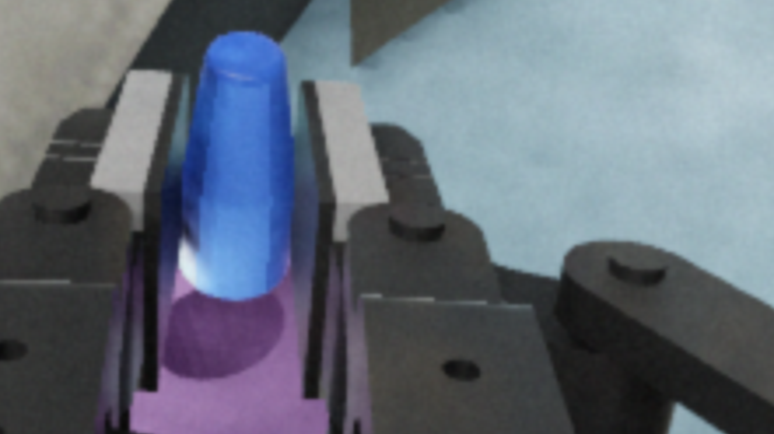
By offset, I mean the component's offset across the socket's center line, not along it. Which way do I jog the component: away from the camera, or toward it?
away
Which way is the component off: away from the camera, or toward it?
toward
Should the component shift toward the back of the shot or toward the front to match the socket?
Toward the back
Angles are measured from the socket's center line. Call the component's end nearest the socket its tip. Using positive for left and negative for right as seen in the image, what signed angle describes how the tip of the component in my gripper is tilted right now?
13°
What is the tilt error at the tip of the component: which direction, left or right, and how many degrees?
Left, 13°
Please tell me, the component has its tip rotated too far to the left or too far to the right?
Too far to the left.
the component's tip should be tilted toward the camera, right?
yes
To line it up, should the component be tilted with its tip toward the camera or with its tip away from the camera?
Tilt it 10° with its tip toward the camera.
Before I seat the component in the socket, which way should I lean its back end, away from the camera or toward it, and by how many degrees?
Away from the camera, by 10 degrees.
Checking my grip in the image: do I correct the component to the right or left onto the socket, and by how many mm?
Left, 5 mm
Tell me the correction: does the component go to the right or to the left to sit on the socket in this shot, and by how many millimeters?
To the left, 5 millimeters
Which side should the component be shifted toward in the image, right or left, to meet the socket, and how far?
Left, 5 mm
